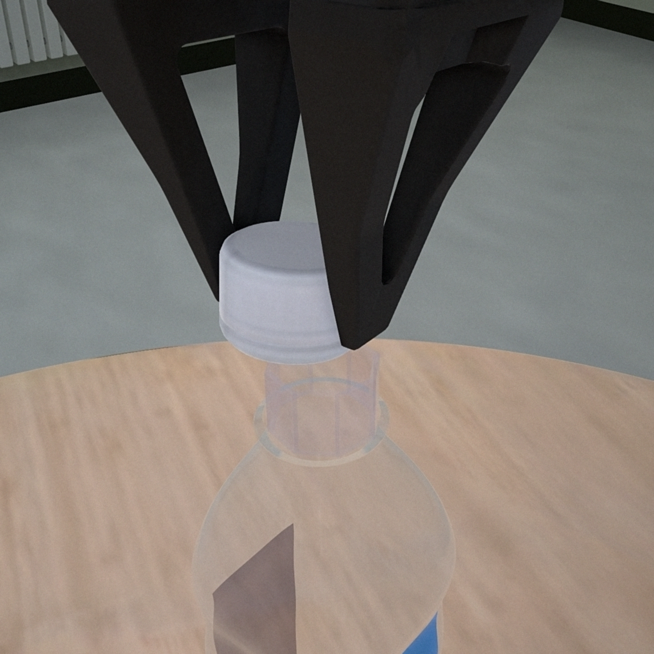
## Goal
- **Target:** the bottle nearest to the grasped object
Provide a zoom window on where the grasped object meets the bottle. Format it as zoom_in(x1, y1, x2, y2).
zoom_in(110, 140, 420, 450)
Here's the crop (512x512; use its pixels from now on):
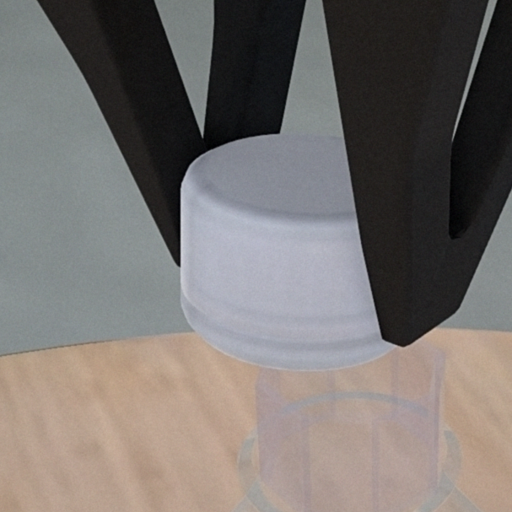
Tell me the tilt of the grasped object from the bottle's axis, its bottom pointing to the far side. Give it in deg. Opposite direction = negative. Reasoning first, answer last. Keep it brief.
If it were straight, the grasped object would be seen about 57° from end-on
It's seen about 63° from end-on
Its top leans 63 - 57 = 6° to the far side, so its bottom points to the near side
Answer: -6
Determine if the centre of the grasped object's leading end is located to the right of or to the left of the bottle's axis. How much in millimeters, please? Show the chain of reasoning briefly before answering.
Bottom at (300, 319), bottle at (351, 368)
Gap along the axis ≈ 7.6 mm
Pushed straight on, it lands at (301, 365)
Its miss has a component of 49.3 px left
Scale that way ≈ 7.21 px/mm
Offset = 49.3 / 7.21 = 6.8 mm
Answer: left, 6.8 mm
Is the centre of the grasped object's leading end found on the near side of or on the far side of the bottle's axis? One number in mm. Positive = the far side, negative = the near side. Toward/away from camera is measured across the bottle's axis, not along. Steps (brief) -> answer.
Bottom at (300, 319), bottle at (351, 368)
Gap along the axis ≈ 7.6 mm
Pushed straight on, it lands at (301, 365)
Its miss has a component of 4.3 px to the far side
Scale that way ≈ 4.09 px/mm
Offset = 4.3 / 4.09 = 1.1 mm
Answer: 1.1
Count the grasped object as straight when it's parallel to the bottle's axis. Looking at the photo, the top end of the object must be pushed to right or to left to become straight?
left
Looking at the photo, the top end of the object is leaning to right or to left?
right
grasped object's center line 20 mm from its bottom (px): (306, 183)
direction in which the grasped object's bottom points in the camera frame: [-0.06, 0.89, 0.45]
